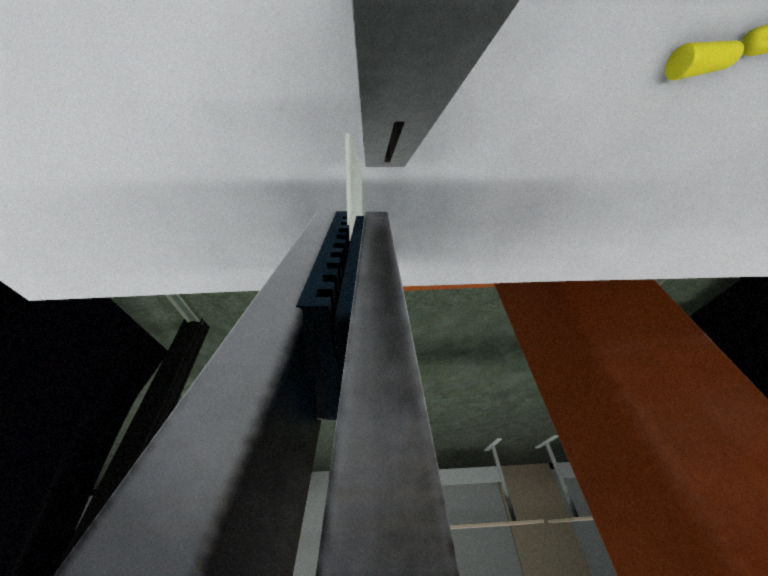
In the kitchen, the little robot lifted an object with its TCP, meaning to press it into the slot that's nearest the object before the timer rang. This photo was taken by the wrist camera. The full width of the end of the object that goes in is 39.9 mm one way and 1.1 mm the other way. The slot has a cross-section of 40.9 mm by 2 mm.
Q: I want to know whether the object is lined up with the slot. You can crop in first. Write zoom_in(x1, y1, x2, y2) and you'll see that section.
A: zoom_in(250, 60, 440, 250)
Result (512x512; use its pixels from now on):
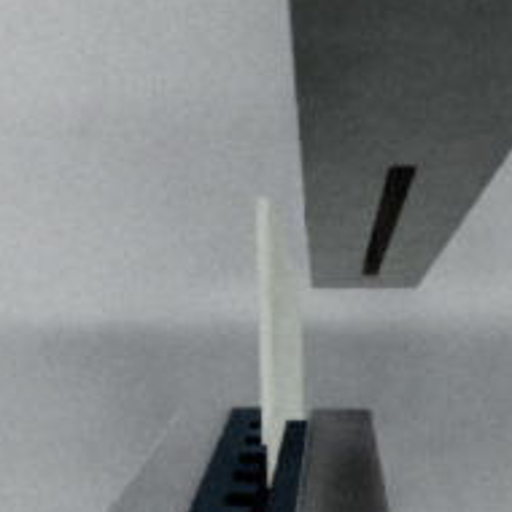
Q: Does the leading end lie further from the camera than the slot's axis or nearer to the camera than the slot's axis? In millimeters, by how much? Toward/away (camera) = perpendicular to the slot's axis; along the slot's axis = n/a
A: further, 2 mm
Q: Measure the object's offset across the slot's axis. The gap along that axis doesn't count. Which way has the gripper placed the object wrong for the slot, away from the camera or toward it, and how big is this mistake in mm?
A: Away from the camera, 2 mm.
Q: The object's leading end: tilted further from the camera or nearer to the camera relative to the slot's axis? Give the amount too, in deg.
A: nearer, 1.1°
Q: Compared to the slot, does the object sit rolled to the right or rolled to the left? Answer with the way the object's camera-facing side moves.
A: left
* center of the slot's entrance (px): (381, 235)
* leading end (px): (284, 251)
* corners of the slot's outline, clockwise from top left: (389, 165), (417, 165), (377, 275), (360, 276)
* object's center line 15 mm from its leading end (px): (287, 406)
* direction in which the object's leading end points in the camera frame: [0.01, -0.96, -0.26]
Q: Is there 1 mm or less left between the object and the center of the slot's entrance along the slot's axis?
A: yes
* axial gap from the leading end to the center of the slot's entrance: 1 mm
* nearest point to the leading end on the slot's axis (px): (381, 245)
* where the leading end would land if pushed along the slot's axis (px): (283, 241)
